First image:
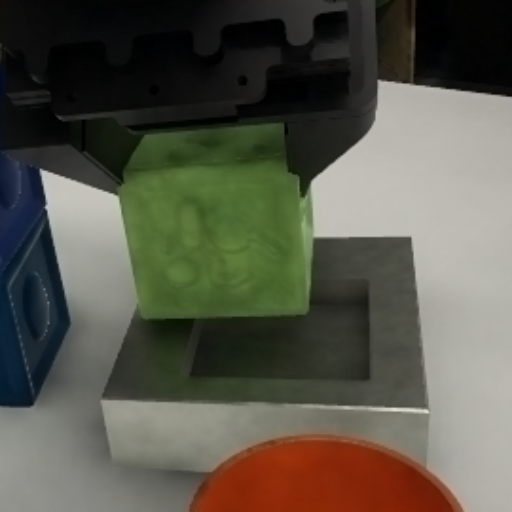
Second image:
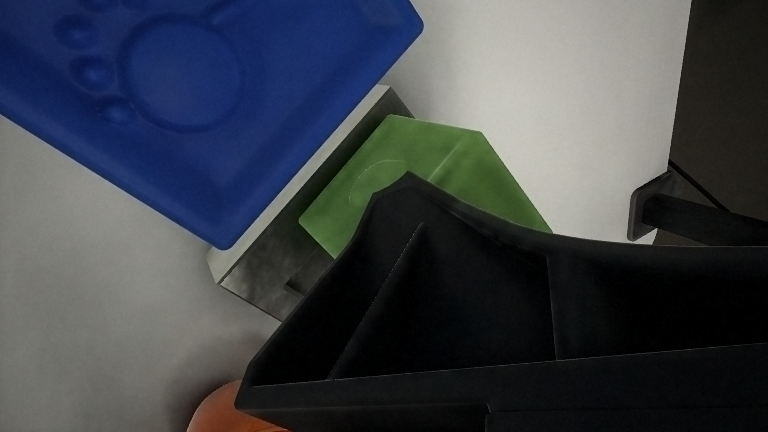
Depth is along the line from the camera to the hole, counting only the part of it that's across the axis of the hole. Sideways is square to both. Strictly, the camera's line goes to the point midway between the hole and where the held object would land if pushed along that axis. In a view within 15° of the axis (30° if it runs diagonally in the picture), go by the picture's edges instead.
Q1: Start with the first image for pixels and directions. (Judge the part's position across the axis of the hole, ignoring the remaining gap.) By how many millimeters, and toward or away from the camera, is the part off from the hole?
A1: 26.1 mm away from the camera.

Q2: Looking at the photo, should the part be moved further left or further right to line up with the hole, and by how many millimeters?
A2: Further right, 14.3 mm

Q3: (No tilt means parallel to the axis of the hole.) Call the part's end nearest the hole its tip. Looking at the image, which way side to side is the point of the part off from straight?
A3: Right

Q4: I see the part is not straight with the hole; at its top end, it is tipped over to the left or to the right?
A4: It is tipped to the left.
